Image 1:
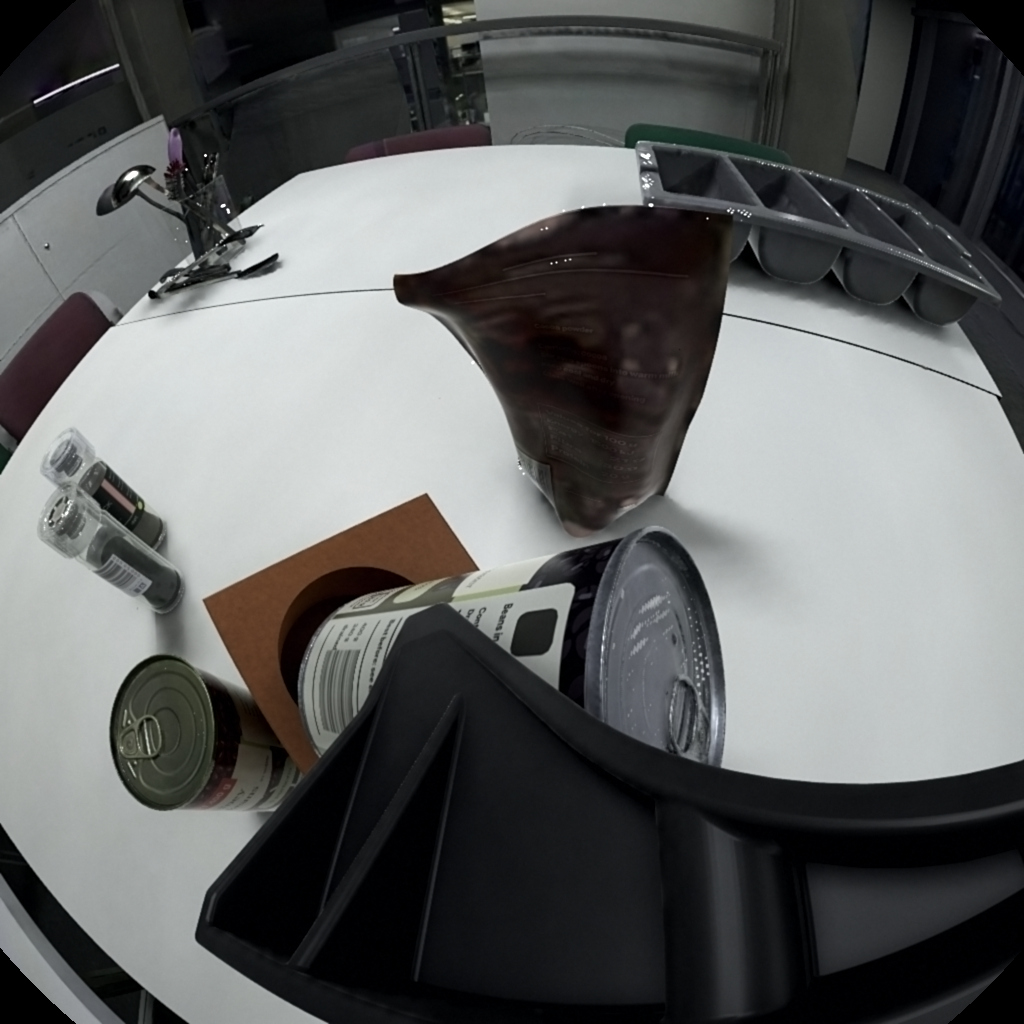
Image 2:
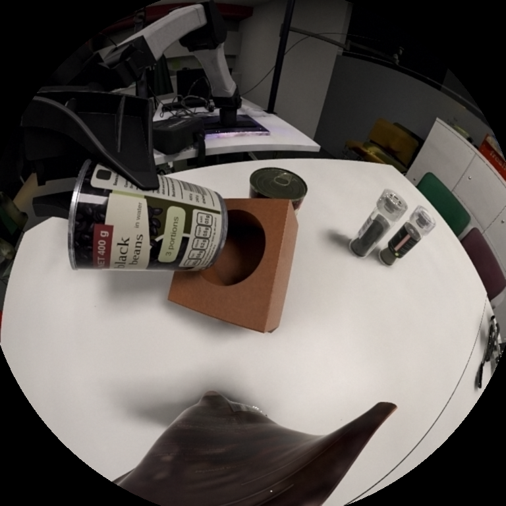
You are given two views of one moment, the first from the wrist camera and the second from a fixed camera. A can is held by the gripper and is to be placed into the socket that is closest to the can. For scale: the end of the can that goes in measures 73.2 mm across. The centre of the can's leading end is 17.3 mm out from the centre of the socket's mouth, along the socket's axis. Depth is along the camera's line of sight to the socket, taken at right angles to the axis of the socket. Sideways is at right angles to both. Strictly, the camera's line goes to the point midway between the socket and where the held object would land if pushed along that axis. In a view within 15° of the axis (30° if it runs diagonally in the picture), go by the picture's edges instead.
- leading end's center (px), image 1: [387, 692]
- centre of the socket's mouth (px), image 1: [369, 651]
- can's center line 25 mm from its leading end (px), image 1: [432, 696]
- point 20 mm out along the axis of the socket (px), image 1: [377, 640]
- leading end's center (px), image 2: [203, 229]
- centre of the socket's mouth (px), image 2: [226, 245]
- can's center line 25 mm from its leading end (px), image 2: [177, 226]
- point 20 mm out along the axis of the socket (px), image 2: [215, 237]
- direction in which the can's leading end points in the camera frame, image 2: [0.68, 0.05, 0.73]
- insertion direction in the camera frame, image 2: [0.34, 0.28, 0.90]
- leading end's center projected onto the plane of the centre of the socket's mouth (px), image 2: [212, 236]
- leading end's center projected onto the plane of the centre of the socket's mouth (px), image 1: [379, 697]
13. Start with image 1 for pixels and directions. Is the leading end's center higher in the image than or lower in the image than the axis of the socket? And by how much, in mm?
18.3 mm lower
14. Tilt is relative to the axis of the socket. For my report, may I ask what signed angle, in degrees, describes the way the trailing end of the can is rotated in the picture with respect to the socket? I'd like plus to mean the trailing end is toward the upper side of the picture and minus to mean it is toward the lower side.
-6°
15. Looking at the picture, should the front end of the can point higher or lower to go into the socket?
lower
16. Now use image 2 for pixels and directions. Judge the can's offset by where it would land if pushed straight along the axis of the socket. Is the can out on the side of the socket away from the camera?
Yes
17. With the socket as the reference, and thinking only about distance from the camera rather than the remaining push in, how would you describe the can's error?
Further from the camera than the target
